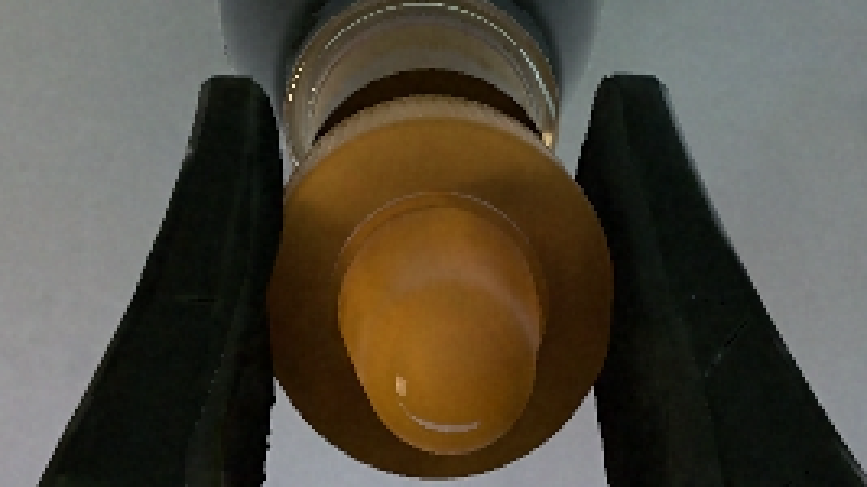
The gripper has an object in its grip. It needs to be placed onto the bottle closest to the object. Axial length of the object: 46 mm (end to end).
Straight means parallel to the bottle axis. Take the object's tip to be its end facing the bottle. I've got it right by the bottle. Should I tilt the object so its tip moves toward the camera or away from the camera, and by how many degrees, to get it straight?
Tip toward the camera, 16°

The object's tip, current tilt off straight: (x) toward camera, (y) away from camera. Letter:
y

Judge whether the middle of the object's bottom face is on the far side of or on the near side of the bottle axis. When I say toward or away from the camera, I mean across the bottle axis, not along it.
far side
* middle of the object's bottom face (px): (430, 258)
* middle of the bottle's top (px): (428, 188)
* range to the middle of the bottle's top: 15.4 cm
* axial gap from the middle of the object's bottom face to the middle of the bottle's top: 9 mm
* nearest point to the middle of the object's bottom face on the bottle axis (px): (432, 227)
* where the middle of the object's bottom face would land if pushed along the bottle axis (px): (426, 217)
